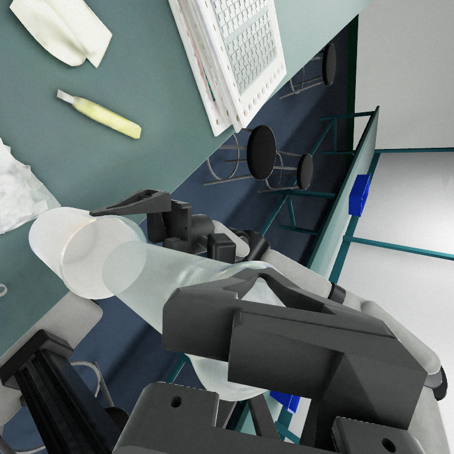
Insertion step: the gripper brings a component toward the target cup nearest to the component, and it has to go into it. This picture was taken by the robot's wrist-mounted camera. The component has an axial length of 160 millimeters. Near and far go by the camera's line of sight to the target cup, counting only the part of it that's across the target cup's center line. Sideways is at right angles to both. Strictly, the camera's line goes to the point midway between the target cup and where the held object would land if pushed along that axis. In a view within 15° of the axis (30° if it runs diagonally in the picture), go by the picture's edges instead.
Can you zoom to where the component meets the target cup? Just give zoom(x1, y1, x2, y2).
zoom(0, 190, 180, 370)
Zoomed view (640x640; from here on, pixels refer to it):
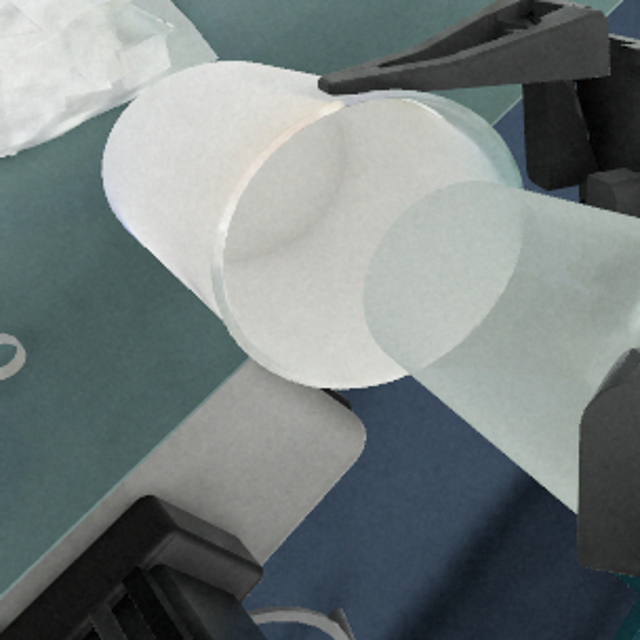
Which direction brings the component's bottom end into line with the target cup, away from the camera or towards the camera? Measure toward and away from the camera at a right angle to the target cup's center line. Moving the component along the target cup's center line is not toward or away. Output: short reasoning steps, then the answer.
Leading end at [461, 274], target cup at [393, 239]
Gap along the axis ≈ 31.9 mm
Pushed straight in, it lands at [402, 244]
Its miss has a component of 10.8 px away from the camera
Scale that way ≈ 3.12 px/mm
Offset = 10.8 / 3.12 = 3.5 mm
Answer: towards
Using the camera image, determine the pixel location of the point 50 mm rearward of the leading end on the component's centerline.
[583, 334]
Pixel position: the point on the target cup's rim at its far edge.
[497, 292]
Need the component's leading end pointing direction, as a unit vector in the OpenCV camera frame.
[-0.81, -0.18, 0.56]
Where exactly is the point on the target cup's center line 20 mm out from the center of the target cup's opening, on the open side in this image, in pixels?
[429, 257]
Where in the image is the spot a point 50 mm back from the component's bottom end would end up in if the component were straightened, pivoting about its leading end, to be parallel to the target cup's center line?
[578, 333]
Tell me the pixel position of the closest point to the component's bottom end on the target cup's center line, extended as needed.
[452, 269]
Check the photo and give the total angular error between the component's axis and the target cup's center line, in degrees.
2 degrees
